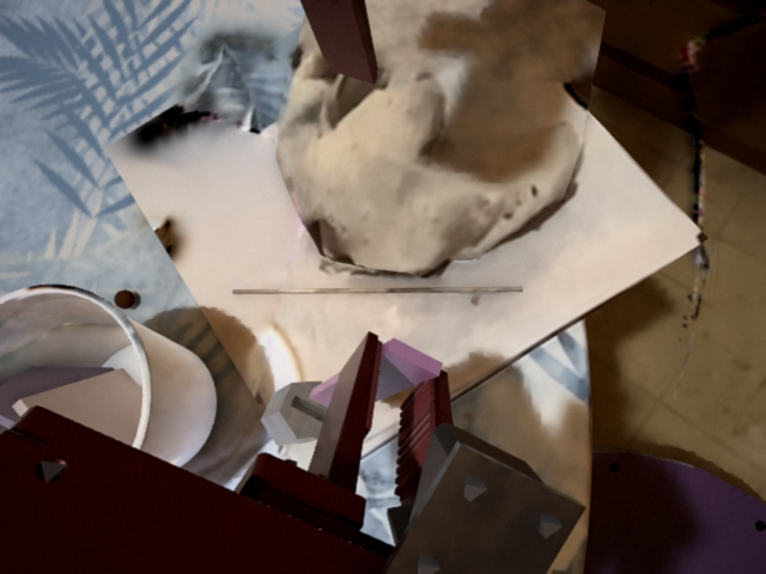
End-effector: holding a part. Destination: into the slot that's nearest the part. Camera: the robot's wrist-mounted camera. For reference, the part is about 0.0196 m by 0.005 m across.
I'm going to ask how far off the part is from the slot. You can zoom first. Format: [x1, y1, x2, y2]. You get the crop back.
[240, 350, 360, 470]
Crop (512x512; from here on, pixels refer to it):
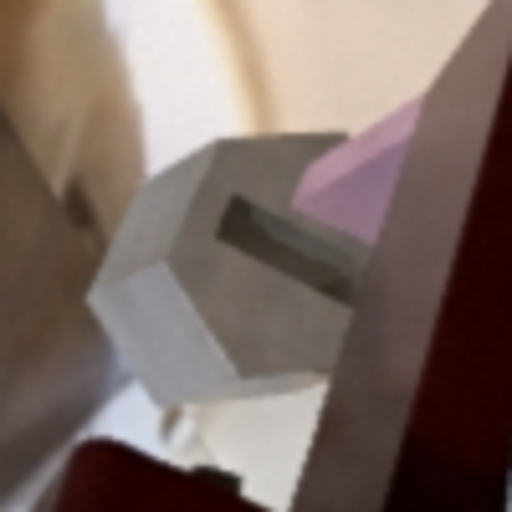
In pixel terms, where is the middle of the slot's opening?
(295, 251)
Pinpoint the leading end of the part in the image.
(374, 222)
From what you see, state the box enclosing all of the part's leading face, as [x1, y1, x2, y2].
[290, 166, 456, 277]
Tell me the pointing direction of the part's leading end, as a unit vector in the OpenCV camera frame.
[-0.38, 0.33, 0.87]
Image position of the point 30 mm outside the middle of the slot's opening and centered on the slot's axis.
(384, 212)
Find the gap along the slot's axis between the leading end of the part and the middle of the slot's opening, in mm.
30.8 mm
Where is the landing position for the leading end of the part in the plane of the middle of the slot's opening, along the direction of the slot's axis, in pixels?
(282, 261)
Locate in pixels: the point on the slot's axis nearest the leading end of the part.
(387, 211)
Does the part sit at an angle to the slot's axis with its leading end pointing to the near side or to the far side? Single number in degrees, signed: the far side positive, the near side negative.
5
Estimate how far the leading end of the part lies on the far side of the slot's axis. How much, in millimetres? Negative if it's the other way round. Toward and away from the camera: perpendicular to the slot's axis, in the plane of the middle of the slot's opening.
-2.0
